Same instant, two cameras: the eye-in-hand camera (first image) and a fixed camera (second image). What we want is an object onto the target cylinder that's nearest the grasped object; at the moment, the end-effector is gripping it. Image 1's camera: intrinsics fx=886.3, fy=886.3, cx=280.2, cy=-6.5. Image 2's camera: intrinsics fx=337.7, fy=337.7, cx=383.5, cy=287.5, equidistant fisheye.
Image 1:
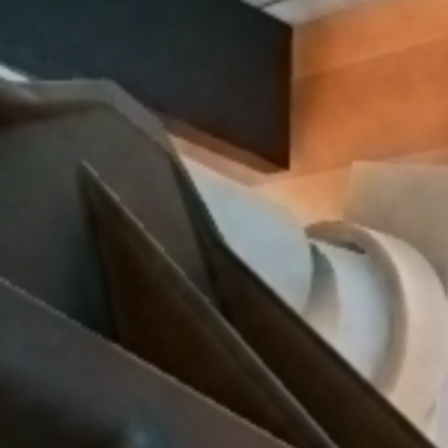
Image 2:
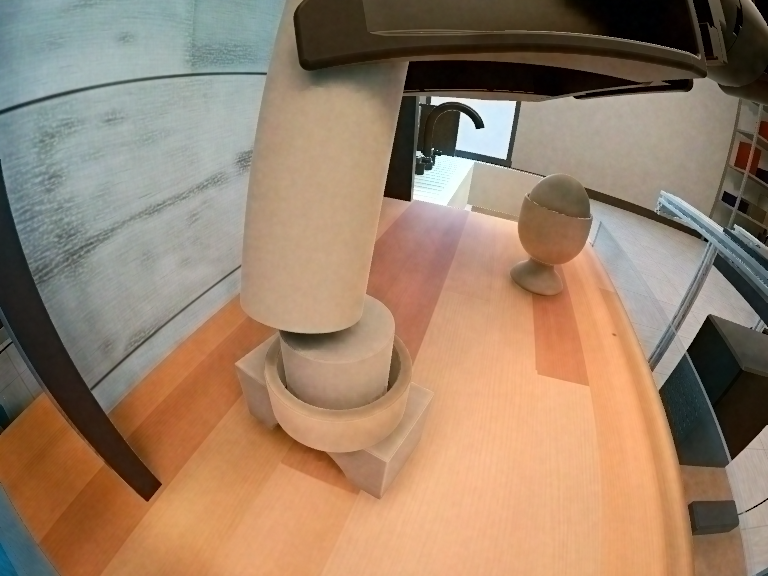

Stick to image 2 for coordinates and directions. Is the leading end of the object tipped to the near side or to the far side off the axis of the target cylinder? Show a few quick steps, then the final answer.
If it were straight, the object would be seen about 54° from end-on
It's seen about 67° from end-on
Its tail end leans 67 - 54 = 13° to the far side, so its leading end points to the near side
Answer: Near side
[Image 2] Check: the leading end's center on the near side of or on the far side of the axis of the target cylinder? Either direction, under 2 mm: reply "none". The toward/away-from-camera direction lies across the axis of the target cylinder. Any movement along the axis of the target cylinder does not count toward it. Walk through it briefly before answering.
Image 2: leading end at (301, 304), target cylinder at (336, 320)
Image 1: leading end at (242, 272), target cylinder at (278, 314)
Let g be the gap along the axis, d the offset away from image 2's camera, and s the offset to the right in image 2
s ≈ -8.3 mm
In image 2 it looks 3.5 mm out along the axis: 0.78 g + 0.62 d + 0.04 s = 3.5
In image 1 it looks 7.8 mm out along the axis: 0.66 g - 0.58 d - 0.48 s = 7.8
Solving: g = 5.3 mm, d = -0.5 mm
Answer: none
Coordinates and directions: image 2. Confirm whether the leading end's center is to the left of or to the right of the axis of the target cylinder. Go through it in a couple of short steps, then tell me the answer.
Leading end at (301, 304), target cylinder at (336, 320)
Gap along the axis ≈ 5.3 mm
Pushed straight on, it lands at (302, 322)
Its miss has a component of 34.1 px left
Scale that way ≈ 4.09 px/mm
Offset = 34.1 / 4.09 = 8.3 mm
Answer: Left
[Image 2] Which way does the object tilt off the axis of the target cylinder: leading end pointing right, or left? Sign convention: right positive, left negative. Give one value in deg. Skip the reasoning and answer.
-8
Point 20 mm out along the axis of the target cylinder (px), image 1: (200, 300)
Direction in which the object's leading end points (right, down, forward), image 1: [0.43, 0.40, 0.81]
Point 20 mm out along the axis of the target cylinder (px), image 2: (337, 246)
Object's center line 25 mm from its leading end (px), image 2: (314, 197)
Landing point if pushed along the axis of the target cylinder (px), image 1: (261, 276)
